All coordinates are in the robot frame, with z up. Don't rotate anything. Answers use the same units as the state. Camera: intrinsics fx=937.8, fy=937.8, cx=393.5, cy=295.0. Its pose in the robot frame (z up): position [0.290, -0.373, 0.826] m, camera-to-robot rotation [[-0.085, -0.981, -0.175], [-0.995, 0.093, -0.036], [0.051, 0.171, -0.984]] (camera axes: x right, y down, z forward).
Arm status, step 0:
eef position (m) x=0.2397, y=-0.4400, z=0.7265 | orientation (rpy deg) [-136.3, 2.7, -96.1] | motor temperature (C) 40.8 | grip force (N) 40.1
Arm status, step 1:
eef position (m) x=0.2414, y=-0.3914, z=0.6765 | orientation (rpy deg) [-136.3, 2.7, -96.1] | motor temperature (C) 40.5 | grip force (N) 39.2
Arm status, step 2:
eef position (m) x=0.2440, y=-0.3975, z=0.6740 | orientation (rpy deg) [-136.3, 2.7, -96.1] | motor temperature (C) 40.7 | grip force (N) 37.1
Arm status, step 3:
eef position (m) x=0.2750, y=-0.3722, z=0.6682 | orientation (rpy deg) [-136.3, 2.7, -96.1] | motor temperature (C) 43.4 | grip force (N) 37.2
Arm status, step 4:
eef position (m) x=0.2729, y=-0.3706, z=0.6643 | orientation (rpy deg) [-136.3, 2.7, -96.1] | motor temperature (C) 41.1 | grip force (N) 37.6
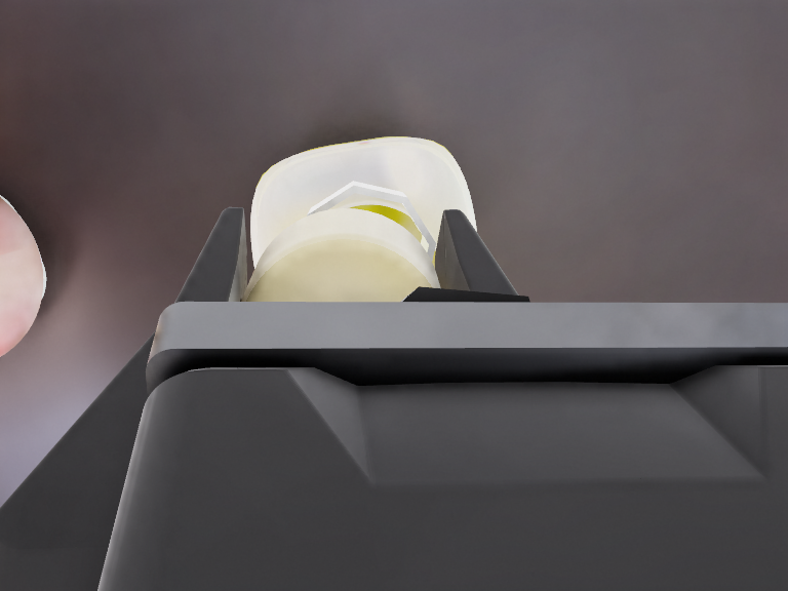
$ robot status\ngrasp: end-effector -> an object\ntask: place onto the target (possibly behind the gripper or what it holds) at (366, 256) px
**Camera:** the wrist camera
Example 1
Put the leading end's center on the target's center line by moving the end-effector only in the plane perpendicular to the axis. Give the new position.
x=0.2776, y=-0.3754, z=0.6643
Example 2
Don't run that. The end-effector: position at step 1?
x=0.2414, y=-0.3914, z=0.6765
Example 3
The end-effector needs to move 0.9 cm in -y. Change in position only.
x=0.0000, y=-0.0090, z=0.0000
